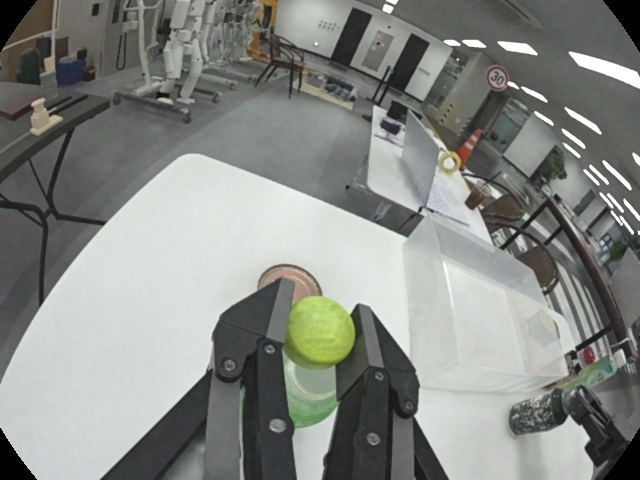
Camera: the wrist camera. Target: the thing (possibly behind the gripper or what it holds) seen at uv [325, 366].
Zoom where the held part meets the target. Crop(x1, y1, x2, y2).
crop(230, 280, 390, 440)
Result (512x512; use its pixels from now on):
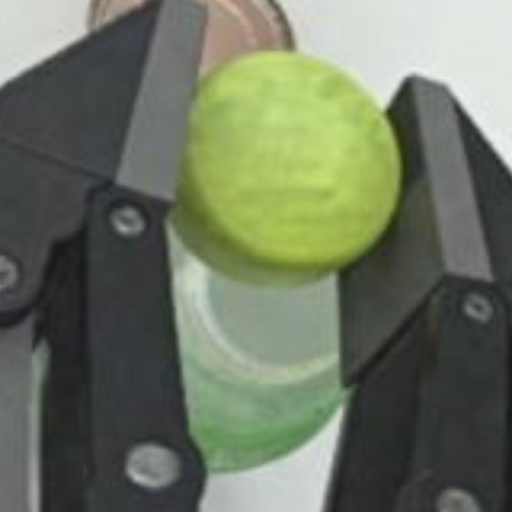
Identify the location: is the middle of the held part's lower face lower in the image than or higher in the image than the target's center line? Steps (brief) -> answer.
Leading end at (267, 180), target at (306, 275)
Gap along the axis ≈ 18.0 mm
Pushed straight on, it lands at (229, 220)
Its miss has a component of 47.1 px up in the image
Scale that way ≈ 6.05 px/mm
Offset = 47.1 / 6.05 = 7.8 mm
So: Higher
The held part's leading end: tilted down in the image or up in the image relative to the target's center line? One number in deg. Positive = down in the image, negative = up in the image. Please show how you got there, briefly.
Leading end at (267, 180)
10 mm back along its center line: (292, 156)
If it were straight, that would be at (293, 153)
The difference has a component of 2.6 px down in the image
At about 7.22 px/mm, that's 2.6 / 7.22 = 0.4 mm
Its back end leans asin(0.4 / 10) = 2° that way, so its leading end points up in the image
So: -2
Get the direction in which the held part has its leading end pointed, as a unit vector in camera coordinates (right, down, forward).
[-0.33, 0.62, 0.71]
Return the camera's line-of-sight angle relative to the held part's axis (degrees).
26 deg
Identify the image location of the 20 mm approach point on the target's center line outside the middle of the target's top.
(360, 239)
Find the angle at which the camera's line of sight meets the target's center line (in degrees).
26 deg
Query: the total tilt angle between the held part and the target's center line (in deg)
2 deg
